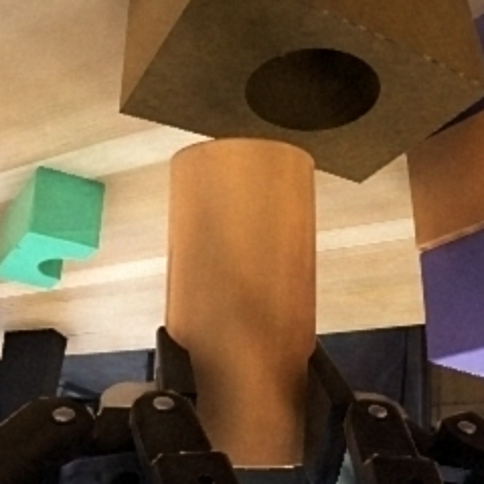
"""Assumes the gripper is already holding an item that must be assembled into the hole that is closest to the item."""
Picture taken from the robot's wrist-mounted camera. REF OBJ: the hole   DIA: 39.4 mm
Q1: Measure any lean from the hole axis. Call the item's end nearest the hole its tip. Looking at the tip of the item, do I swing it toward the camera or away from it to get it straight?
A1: Away

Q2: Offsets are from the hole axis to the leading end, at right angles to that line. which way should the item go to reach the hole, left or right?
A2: right

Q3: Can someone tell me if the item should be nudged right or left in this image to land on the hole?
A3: It should be nudged right.
